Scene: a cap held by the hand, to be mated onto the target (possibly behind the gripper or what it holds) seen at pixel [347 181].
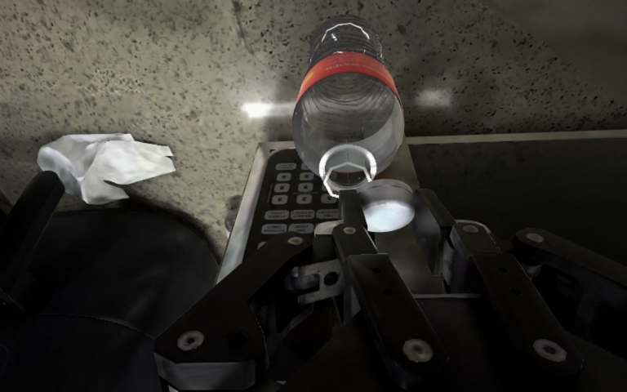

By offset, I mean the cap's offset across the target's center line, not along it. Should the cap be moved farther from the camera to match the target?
No
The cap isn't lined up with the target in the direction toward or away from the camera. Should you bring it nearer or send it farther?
Nearer
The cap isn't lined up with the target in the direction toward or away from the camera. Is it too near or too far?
Too far
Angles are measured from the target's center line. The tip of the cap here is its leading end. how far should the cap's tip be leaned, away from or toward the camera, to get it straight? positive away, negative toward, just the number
+17°
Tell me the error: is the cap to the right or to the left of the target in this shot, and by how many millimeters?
To the right, 15.0 millimeters
